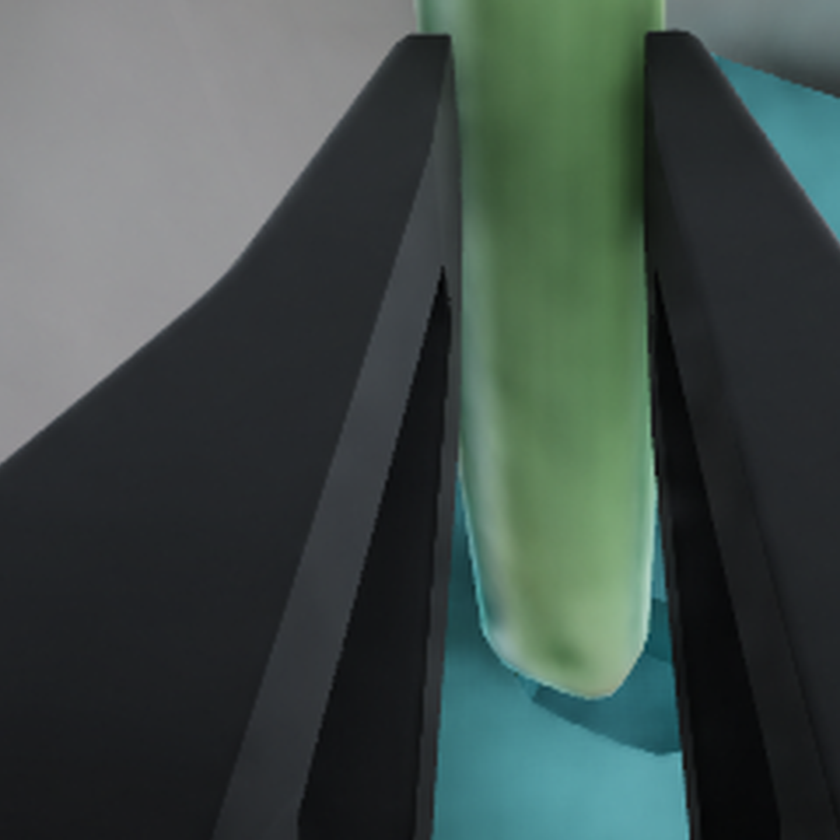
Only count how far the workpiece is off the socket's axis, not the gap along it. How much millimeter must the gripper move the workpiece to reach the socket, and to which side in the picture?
5.5 mm to the right
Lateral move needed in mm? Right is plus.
5.5 mm
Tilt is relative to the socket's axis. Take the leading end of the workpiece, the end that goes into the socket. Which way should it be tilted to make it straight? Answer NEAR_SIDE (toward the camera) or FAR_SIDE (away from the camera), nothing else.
FAR_SIDE
